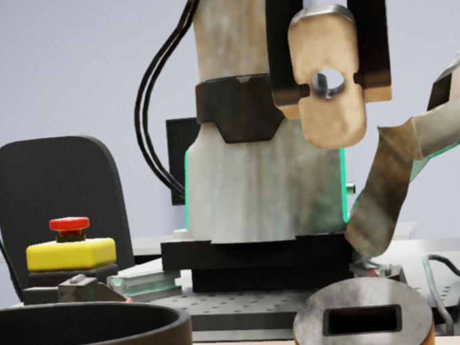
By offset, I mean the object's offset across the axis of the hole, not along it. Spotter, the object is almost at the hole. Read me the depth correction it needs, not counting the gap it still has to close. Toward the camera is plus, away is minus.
+4 mm

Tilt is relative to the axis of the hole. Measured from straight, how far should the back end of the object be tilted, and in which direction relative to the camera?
6°, toward the camera

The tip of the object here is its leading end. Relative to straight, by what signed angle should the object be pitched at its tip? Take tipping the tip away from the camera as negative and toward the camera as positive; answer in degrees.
-6°

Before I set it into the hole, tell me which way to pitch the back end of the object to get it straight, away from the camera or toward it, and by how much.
Toward the camera by 6°
